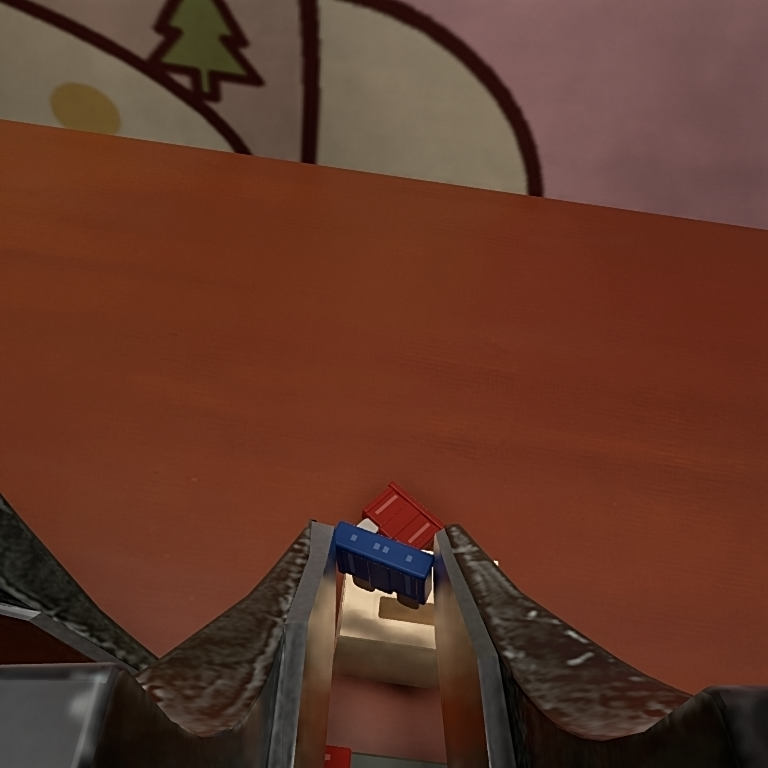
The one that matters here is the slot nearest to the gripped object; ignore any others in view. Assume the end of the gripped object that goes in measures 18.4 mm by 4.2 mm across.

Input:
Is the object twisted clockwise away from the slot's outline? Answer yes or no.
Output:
Yes

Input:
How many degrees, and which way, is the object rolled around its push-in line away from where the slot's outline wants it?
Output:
19° clockwise.

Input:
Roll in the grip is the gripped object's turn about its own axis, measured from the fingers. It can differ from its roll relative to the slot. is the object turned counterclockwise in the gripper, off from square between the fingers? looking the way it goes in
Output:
no

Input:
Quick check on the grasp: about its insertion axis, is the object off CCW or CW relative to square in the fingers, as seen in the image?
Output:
CW

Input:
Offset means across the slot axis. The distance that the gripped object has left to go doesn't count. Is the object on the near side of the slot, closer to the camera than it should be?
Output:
Yes

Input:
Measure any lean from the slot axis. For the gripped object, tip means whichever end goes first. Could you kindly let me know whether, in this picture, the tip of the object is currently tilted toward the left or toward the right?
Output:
The tip is tilted toward the right.

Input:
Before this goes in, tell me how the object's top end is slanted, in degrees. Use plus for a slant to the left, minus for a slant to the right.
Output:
+10°

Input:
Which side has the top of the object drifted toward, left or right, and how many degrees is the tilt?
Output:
Left, 10°

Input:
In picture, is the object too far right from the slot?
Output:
No

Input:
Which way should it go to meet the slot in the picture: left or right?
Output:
Right

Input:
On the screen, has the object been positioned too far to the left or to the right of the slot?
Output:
It has been positioned too far to the left.
